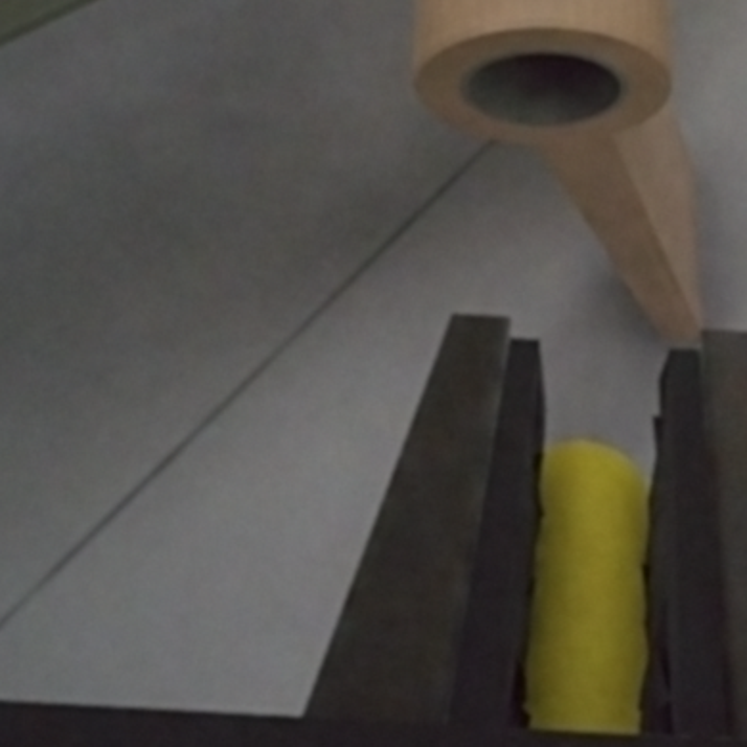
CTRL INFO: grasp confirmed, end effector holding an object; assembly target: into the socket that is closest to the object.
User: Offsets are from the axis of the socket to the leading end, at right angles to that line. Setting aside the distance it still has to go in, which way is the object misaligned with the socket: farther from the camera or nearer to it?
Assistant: Nearer
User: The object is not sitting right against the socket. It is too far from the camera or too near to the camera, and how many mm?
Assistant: Too near to the camera, by 1.6 mm.
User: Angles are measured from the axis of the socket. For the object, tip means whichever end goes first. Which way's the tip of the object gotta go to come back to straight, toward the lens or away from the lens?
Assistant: Toward
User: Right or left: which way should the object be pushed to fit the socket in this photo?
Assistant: It should be pushed to the left.
